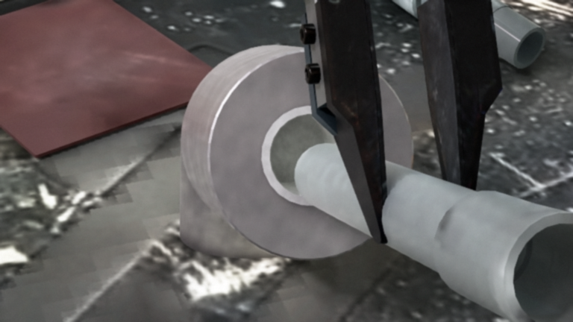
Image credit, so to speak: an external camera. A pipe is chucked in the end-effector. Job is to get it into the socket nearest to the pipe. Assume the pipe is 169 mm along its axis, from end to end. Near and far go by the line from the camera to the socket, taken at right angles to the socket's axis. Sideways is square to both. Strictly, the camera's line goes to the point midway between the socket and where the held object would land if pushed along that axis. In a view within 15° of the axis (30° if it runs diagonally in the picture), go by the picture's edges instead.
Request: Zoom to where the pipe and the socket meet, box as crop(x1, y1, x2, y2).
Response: crop(230, 70, 430, 270)
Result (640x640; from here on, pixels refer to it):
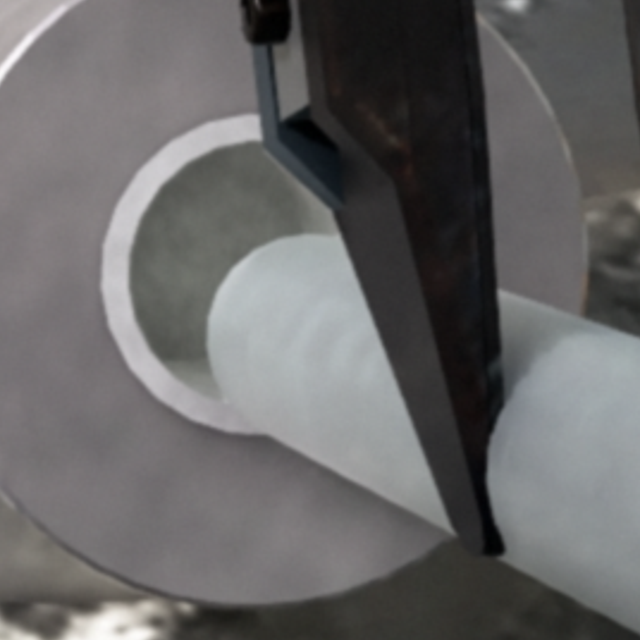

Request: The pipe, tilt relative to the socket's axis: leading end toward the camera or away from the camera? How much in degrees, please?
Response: toward, 1°

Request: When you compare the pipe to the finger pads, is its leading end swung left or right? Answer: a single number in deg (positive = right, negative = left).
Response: 0

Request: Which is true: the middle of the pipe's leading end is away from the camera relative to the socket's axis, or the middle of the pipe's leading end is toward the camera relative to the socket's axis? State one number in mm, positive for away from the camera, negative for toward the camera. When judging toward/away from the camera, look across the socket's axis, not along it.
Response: 6.3

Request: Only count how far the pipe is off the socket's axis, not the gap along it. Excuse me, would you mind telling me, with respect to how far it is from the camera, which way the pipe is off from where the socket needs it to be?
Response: Too far from the camera

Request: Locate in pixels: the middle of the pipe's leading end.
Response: [313, 338]

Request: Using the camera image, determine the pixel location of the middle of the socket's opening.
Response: [265, 274]

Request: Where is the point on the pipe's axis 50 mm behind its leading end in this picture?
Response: [472, 406]

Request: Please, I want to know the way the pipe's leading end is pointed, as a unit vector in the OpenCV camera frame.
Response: [-0.24, -0.10, 0.96]

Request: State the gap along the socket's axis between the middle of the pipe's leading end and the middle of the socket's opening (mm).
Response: 2.2 mm

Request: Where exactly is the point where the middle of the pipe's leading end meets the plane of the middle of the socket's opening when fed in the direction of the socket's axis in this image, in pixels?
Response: [307, 335]

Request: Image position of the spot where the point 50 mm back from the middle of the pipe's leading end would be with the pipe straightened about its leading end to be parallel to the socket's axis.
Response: [463, 407]
